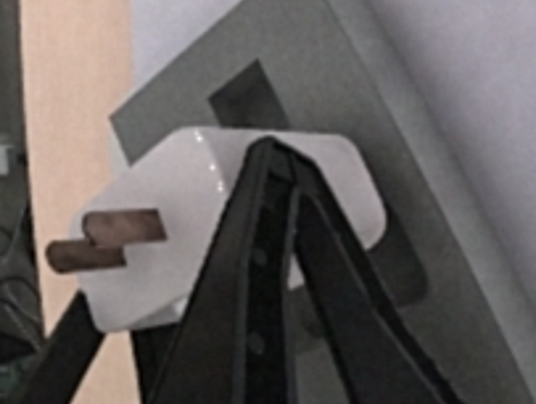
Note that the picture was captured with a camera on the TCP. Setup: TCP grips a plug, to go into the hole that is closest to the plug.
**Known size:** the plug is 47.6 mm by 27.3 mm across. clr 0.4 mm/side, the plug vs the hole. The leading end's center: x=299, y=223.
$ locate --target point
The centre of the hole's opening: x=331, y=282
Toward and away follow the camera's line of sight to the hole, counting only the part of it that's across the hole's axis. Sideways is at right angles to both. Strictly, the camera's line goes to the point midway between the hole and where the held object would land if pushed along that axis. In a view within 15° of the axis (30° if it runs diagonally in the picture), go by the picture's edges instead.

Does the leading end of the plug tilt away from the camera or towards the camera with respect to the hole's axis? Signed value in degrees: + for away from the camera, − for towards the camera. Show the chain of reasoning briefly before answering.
If it were straight, the plug would be seen about 34° from end-on
It's seen about 37° from end-on
Its tail end leans 37 - 34 = 3° away from the camera, so its leading end points towards the camera
So: -3
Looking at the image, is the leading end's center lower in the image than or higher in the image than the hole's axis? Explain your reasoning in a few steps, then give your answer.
Leading end at x=299, y=223, hole at x=331, y=282
Gap along the axis ≈ 5.8 mm
Pushed straight in, it lands at x=311, y=219
Its miss has a component of 65.8 px up in the image
Scale that way ≈ 4.05 px/mm
Offset = 65.8 / 4.05 = 16.2 mm
So: higher
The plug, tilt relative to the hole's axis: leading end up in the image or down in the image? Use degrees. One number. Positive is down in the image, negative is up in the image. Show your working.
Leading end at x=299, y=223
50 mm back along its center line: x=135, y=239
If it were straight, that would be at x=151, y=269
The difference has a component of 34.9 px up in the image
At about 5.42 px/mm, that's 34.9 / 5.42 = 6.4 mm
Its tail end leans asin(6.4 / 50) = 7° that way, so its leading end points down in the image
So: 7
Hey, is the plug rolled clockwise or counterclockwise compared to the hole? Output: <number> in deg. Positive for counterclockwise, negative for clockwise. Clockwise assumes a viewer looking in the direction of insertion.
1
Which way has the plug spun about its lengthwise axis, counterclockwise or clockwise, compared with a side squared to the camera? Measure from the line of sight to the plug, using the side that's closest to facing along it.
counterclockwise
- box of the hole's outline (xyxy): [240, 187, 438, 362]
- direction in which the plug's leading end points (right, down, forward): [0.69, 0.07, 0.72]
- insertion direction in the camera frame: [0.62, -0.03, 0.78]
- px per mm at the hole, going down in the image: 4.0
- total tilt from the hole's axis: 8 degrees
